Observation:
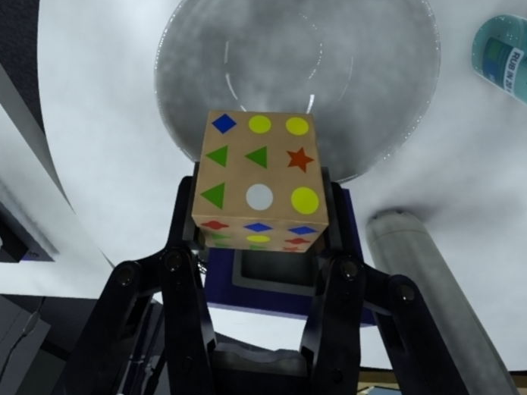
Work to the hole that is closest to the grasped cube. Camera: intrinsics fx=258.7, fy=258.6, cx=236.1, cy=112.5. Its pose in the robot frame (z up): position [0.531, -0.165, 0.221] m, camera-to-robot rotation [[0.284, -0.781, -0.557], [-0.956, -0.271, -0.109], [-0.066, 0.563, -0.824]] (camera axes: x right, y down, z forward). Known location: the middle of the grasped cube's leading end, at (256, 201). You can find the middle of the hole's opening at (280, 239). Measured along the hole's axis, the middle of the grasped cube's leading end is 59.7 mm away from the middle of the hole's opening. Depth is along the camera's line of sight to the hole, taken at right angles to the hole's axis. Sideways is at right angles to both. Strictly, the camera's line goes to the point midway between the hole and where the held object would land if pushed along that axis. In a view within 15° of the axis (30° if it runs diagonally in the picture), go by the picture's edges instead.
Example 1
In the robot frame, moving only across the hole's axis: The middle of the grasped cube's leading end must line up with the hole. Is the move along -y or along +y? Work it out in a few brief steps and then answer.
Move right ≈ 25.2 mm, along [0.05, -0.89, 0.45]
Move to the far side ≈ 12.3 mm, along [0.27, -0.42, -0.87]
y: 25.2 × -0.89 + 12.3 × -0.42 = -27.6 mm
=> -y
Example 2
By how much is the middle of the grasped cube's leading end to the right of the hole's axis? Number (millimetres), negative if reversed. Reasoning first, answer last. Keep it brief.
Leading end at (256, 201), hole at (280, 239)
Gap along the axis ≈ 59.7 mm
Pushed straight in, it lands at (244, 233)
Its miss has a component of 34.1 px left
Scale that way ≈ 1.35 px/mm
Offset = 34.1 / 1.35 = 25.3 mm
=> -25.3
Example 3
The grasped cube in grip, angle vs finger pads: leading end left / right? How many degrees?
Right, 1°
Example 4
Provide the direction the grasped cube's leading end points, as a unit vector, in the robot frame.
[-0.91, -0.30, -0.28]
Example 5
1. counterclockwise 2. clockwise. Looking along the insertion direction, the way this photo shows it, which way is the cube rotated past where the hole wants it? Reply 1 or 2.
1
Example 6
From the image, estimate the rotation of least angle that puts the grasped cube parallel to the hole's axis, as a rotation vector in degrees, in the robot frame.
[1, 4, -8]
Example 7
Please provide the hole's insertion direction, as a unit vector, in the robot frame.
[-0.96, -0.16, -0.22]
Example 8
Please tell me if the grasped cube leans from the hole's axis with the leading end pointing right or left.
Right
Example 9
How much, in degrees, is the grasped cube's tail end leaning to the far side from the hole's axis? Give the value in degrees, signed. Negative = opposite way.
-7
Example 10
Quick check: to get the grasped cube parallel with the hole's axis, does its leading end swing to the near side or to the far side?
Near side
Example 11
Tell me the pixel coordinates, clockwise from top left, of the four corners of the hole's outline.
(246, 198), (312, 207), (321, 288), (240, 277)
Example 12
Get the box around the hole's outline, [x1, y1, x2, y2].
[240, 198, 321, 288]
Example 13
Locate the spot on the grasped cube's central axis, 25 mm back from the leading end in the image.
(257, 184)
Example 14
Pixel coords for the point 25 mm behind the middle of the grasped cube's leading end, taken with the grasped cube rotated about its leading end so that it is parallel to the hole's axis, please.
(263, 182)
